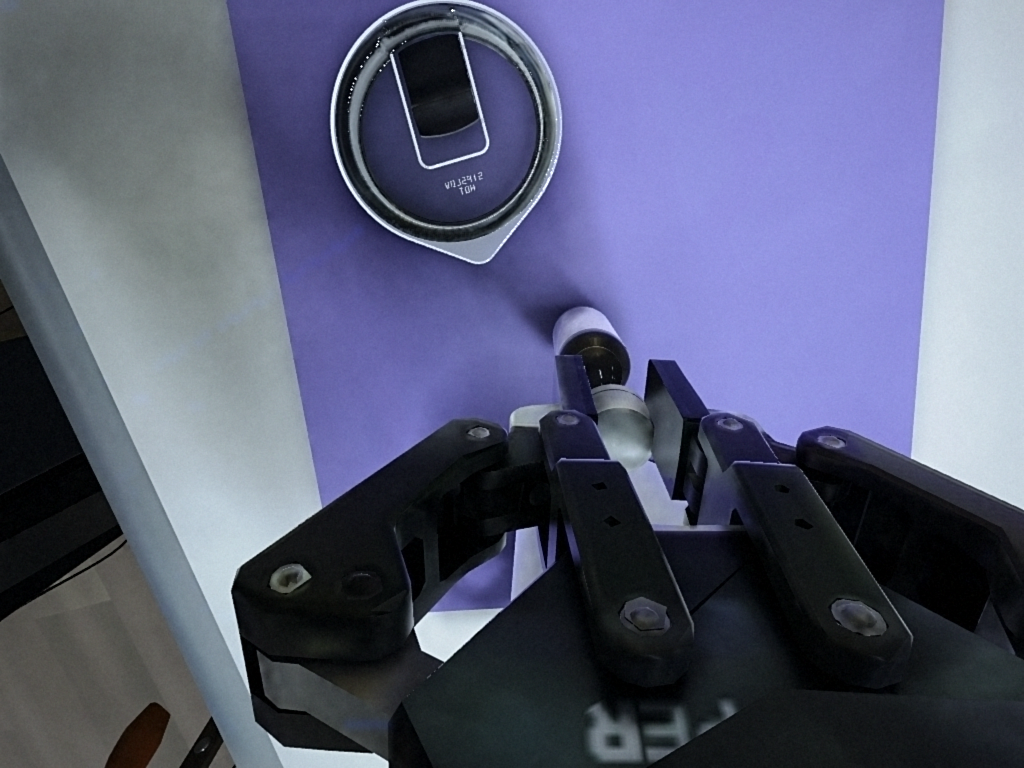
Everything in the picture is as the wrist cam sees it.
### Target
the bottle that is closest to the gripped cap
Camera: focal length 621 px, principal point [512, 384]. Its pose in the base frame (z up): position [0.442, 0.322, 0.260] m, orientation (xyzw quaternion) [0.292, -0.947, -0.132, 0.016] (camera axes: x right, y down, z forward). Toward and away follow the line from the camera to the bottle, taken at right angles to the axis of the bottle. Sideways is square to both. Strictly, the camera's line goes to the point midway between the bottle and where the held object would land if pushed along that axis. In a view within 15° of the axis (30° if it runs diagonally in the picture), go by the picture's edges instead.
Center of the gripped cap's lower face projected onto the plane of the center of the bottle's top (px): [602, 397]
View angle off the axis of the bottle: 15°
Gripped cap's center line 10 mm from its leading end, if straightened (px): [613, 430]

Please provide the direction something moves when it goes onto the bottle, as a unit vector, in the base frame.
[0.00, 0.00, -1.00]
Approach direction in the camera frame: [0.05, -0.26, 0.96]

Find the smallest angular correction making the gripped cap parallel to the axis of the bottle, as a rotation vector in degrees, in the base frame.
[7, 8, 0]
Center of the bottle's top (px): [596, 374]

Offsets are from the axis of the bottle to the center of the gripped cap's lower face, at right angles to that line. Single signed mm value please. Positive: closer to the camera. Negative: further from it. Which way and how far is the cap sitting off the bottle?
-7.8

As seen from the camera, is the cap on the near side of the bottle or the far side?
far
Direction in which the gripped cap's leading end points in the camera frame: [-0.01, -0.43, 0.90]
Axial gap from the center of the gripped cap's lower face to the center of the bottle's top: 20.5 mm

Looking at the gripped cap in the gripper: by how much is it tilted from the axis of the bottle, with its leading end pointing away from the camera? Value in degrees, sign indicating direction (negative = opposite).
-11

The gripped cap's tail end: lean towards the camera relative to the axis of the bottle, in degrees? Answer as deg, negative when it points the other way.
-11
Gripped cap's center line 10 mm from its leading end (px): [614, 436]

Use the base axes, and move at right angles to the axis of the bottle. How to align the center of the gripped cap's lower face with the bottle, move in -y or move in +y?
-y

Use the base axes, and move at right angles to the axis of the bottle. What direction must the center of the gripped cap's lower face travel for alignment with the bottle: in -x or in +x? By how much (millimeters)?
+x, 5.9 mm
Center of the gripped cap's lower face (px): [609, 418]
